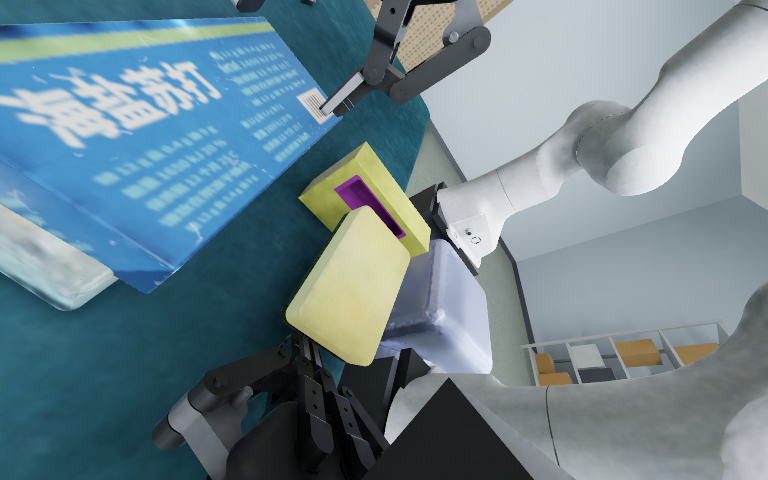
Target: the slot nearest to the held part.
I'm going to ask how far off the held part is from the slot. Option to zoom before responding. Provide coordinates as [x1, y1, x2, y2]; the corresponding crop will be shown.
[270, 190, 500, 420]
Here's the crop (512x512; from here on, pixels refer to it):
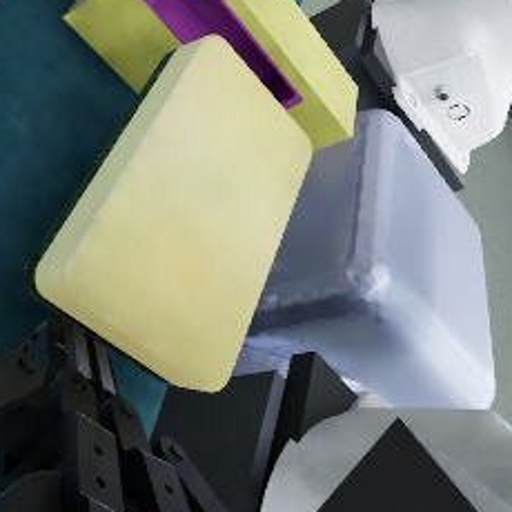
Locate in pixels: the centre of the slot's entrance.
(226, 51)
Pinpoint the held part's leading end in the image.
(246, 96)
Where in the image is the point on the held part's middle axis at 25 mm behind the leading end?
(225, 140)
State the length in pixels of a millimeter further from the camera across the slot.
1.7
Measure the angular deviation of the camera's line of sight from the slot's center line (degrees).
38
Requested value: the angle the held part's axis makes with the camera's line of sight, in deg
52
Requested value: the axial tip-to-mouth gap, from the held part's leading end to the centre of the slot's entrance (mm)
29.4
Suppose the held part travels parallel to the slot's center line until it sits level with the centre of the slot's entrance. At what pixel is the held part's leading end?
(260, 56)
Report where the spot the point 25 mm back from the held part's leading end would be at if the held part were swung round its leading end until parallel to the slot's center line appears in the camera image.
(233, 135)
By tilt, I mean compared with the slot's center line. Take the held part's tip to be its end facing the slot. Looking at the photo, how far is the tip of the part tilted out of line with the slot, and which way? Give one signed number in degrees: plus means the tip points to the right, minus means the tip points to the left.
6°
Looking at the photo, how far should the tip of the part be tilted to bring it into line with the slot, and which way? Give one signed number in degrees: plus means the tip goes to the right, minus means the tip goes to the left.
-6°
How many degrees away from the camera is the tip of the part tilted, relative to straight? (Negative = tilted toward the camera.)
-11°
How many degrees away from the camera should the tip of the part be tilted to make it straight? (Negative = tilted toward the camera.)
11°
